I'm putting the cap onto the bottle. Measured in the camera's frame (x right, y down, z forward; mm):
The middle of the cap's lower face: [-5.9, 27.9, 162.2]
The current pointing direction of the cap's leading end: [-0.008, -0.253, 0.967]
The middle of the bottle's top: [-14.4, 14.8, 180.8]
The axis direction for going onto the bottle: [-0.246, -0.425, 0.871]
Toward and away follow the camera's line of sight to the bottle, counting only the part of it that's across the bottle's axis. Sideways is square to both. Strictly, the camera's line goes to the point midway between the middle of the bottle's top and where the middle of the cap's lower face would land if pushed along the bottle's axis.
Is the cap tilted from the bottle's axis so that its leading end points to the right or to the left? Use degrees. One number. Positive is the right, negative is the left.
10
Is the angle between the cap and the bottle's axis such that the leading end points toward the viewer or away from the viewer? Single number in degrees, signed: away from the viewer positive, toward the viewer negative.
15
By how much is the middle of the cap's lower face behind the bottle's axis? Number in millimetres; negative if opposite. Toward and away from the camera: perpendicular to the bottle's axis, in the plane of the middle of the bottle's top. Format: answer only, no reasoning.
4
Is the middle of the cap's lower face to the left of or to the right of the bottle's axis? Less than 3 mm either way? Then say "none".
none
